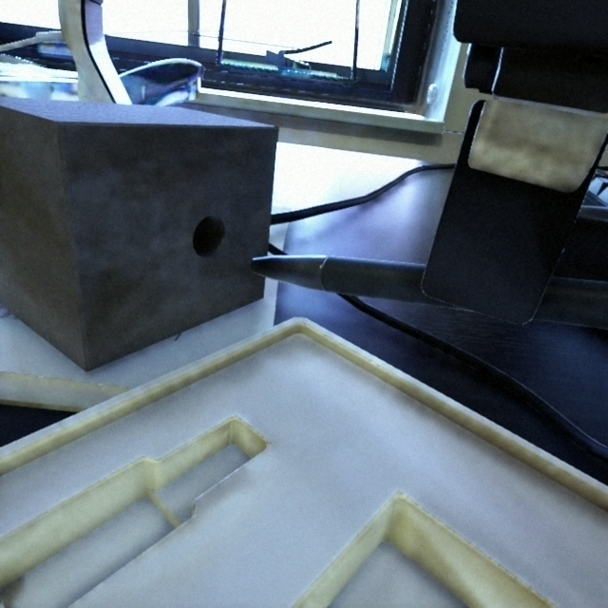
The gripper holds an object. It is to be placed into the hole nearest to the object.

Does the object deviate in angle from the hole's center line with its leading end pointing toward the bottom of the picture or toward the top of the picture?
down
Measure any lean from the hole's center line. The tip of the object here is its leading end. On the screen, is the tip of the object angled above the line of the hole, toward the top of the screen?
No
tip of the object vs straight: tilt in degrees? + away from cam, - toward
-5°
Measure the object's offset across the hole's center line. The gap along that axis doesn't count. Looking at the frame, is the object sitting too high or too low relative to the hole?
Too low
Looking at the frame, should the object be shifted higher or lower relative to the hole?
Higher
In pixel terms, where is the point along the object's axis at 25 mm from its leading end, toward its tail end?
[340, 275]
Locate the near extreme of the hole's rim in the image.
[194, 230]
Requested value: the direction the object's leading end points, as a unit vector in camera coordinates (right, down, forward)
[-0.90, -0.14, 0.41]
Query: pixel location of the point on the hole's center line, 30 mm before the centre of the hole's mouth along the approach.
[289, 268]
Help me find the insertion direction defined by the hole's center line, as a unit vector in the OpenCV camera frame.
[-0.79, -0.35, 0.49]
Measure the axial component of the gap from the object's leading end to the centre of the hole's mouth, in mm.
19.0
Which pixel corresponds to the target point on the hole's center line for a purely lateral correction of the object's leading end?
[257, 256]
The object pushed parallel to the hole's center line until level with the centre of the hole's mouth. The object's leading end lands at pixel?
[206, 245]
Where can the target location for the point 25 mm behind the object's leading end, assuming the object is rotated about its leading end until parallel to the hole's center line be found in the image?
[330, 296]
